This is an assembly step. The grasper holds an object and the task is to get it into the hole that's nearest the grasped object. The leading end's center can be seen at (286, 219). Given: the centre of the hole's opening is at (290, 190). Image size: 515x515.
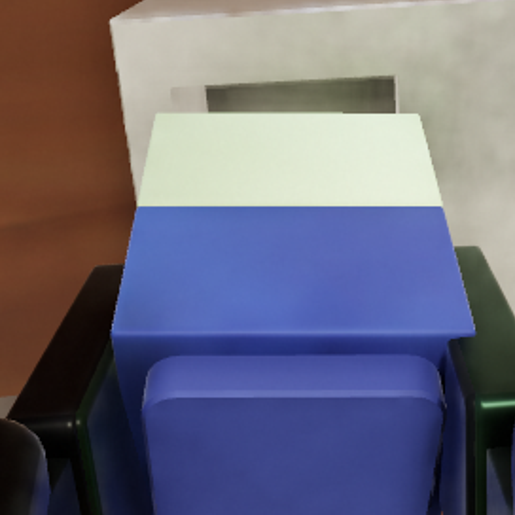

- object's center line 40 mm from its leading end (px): (292, 460)
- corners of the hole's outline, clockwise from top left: (169, 87), (398, 74), (402, 285), (195, 292)
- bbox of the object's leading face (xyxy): [155, 111, 419, 311]
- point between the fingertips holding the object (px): (294, 337)
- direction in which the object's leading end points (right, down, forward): [-0.02, -0.63, 0.78]
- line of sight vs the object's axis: 35°

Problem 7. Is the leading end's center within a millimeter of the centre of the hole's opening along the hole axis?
no
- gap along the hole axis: 0.0169 m
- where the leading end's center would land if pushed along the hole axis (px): (296, 178)

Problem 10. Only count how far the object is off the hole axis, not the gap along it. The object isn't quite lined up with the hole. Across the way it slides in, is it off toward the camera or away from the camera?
toward

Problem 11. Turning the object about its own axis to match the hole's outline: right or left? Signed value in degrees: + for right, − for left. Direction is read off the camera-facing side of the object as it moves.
-5

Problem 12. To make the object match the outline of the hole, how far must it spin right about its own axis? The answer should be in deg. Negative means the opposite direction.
-5

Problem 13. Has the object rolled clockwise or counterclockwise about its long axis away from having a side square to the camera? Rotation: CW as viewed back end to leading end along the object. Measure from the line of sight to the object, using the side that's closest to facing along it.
clockwise

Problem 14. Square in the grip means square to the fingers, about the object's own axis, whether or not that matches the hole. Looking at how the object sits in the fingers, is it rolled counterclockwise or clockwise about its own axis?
clockwise

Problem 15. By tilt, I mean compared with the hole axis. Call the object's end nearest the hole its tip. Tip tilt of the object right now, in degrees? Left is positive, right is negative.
+9°

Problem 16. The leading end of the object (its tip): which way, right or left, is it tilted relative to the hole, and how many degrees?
Left, 9°

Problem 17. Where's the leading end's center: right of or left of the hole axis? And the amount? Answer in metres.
right, 0.0005 m

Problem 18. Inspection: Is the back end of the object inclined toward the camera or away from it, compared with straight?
The back end is inclined 13° away from the camera.

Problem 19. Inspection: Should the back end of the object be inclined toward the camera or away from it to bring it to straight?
The back end should be inclined 13° toward the camera.
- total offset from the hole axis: 0.0020 m
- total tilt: 15°
